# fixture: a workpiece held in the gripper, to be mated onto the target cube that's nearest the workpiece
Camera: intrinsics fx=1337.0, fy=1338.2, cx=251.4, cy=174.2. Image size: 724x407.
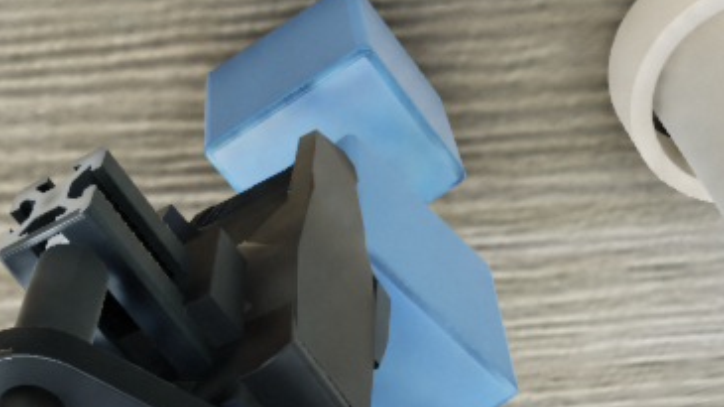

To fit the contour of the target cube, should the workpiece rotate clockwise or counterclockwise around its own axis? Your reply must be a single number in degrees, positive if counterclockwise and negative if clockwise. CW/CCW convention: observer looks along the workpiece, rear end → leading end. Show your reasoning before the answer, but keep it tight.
Across its leading end, its midline runs from (257, 319) to (425, 198)
Matched to the target cube, that would run from (250, 312) to (432, 206)
So it's rolled about 6° counterclockwise
Answer: -6

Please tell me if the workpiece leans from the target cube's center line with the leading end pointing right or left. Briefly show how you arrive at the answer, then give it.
Leading end at (339, 260)
10 mm back along its center line: (341, 304)
If it were straight, that would be at (344, 301)
The difference has a component of 3.7 px left
At about 7.7 px/mm, that's 3.7 / 7.7 = 0.5 mm
Its rear end leans asin(0.5 / 10) = 3° that way, so its leading end points right
Answer: right
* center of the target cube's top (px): (336, 166)
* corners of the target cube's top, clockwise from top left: (199, 152), (366, 40), (471, 180), (308, 280)
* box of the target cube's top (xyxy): [199, 40, 471, 280]
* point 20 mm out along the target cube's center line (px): (347, 233)
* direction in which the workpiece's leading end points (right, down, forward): [0.02, -0.51, 0.86]
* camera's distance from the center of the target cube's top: 20.6 cm

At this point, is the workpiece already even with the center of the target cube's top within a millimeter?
no
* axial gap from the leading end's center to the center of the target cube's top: 26.9 mm
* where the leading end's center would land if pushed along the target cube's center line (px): (325, 168)
